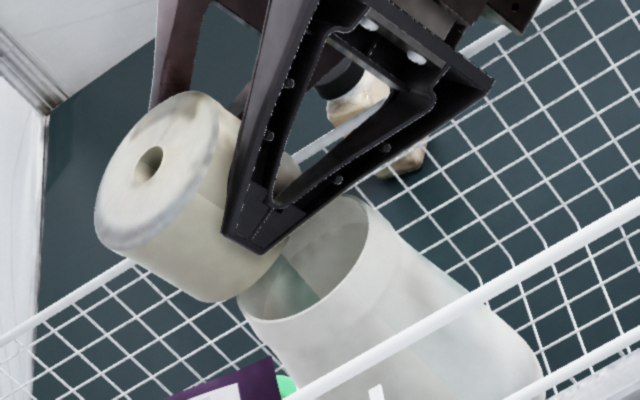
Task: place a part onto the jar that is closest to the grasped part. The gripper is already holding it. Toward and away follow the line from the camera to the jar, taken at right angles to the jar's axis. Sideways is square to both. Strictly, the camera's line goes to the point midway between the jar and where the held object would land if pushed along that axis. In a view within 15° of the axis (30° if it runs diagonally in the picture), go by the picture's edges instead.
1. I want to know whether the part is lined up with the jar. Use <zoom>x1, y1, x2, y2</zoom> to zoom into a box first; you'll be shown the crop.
<zoom>30, 30, 400, 400</zoom>
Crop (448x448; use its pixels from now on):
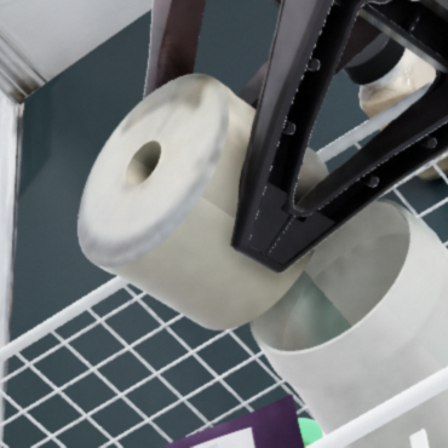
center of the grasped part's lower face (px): [254, 236]
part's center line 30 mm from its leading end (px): [163, 176]
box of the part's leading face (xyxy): [183, 146, 330, 330]
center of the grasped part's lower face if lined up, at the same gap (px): [315, 258]
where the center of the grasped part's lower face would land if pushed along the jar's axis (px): [269, 251]
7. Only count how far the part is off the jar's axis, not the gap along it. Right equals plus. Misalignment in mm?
-6.8 mm
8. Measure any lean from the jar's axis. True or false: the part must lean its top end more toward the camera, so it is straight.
False
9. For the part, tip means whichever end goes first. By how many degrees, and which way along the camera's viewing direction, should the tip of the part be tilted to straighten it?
2° toward the camera
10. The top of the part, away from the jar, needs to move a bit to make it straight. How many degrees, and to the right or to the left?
11° to the right
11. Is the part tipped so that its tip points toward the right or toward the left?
Its tip points toward the right.
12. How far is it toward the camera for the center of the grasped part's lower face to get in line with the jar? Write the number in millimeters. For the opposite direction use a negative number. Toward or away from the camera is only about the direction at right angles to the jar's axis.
+24.9
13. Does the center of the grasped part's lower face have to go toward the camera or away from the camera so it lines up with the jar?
toward
